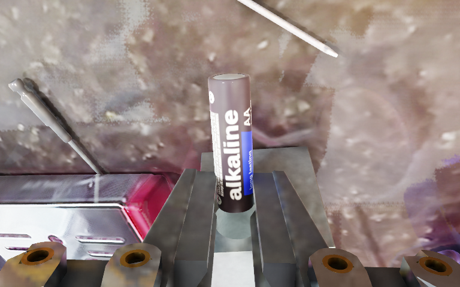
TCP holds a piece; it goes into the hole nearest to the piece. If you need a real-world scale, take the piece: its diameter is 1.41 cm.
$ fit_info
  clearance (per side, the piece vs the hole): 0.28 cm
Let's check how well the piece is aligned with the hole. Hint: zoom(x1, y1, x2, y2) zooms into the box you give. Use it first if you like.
zoom(120, 27, 380, 287)
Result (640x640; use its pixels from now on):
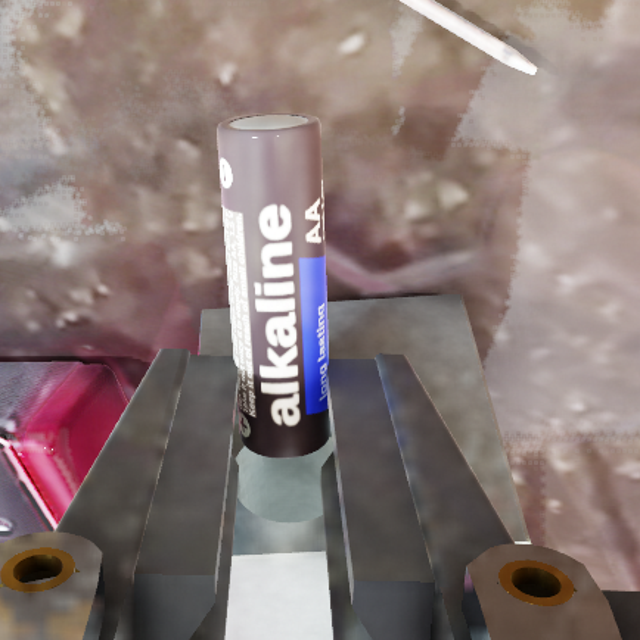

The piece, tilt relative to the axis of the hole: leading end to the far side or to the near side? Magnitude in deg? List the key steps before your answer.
If it were straight, the piece would be seen about 41° from end-on
It's seen about 59° from end-on
Its tail end leans 59 - 41 = 18° to the far side, so its leading end points to the near side
Answer: near side, 18 deg

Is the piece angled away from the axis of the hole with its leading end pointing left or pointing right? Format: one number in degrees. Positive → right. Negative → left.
-2

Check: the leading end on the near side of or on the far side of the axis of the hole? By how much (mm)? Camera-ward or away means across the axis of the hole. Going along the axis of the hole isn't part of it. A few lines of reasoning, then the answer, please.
Leading end at [286, 443], hole at [291, 472]
Gap along the axis ≈ 9.1 mm
Pushed straight in, it lands at [289, 480]
Its miss has a component of 7.9 px to the near side
Scale that way ≈ 4.92 px/mm
Offset = 7.9 / 4.92 = 1.6 mm
Answer: near side, 1.6 mm

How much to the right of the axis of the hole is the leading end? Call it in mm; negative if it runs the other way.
-0.4
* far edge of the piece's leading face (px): [283, 421]
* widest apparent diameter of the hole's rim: 121 px
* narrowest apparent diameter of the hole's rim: 96 px
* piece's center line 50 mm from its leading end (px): [268, 121]
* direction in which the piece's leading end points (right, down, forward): [0.05, 0.93, 0.36]
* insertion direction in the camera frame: [0.07, 0.77, 0.63]
